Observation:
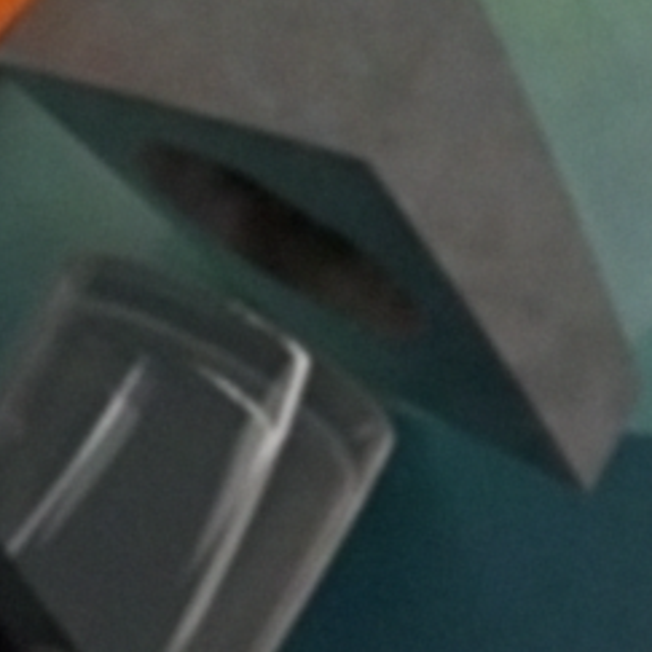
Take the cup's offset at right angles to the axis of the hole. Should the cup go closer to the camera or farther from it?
Farther

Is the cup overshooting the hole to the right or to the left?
right

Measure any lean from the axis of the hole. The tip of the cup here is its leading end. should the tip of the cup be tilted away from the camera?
no

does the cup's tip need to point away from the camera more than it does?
no

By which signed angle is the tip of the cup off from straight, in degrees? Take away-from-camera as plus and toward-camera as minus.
+7.7°

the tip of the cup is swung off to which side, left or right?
left

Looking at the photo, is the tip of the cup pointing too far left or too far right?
It's pointing too far left.

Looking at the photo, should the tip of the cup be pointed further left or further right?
It should be pointed further right.
